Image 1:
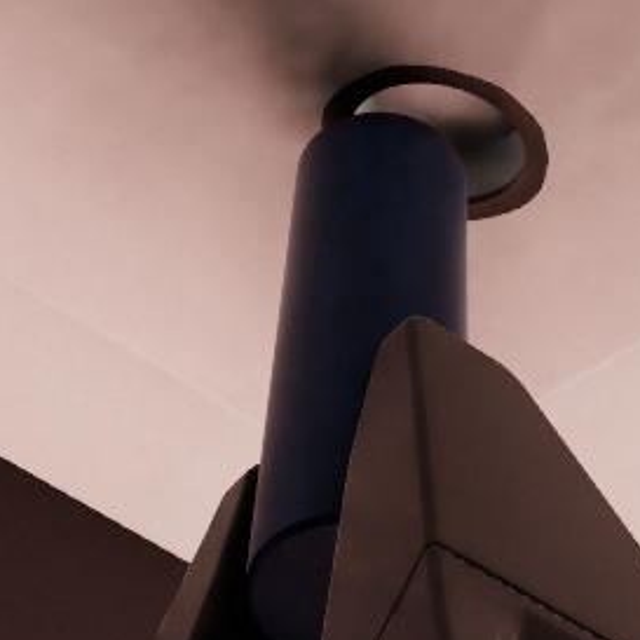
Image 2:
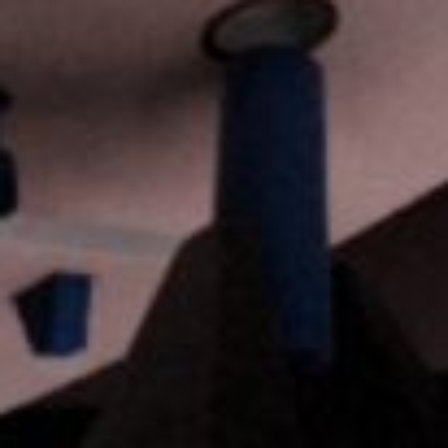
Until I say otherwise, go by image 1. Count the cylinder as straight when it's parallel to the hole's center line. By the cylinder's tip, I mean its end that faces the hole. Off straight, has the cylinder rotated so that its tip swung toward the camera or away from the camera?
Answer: Away from the camera

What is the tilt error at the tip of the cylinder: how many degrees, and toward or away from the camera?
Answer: 14° away from the camera

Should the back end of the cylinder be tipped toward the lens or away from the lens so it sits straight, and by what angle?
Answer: Away from the lens, 14°

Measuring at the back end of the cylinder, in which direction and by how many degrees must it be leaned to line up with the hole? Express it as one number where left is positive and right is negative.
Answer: +7°

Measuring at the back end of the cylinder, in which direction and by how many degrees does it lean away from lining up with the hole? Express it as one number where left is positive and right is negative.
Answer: -7°

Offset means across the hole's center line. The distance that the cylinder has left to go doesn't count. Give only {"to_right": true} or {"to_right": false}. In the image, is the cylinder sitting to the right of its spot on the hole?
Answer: {"to_right": false}

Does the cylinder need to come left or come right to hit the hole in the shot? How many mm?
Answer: Right, 4.4 mm

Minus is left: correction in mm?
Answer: 4.4 mm
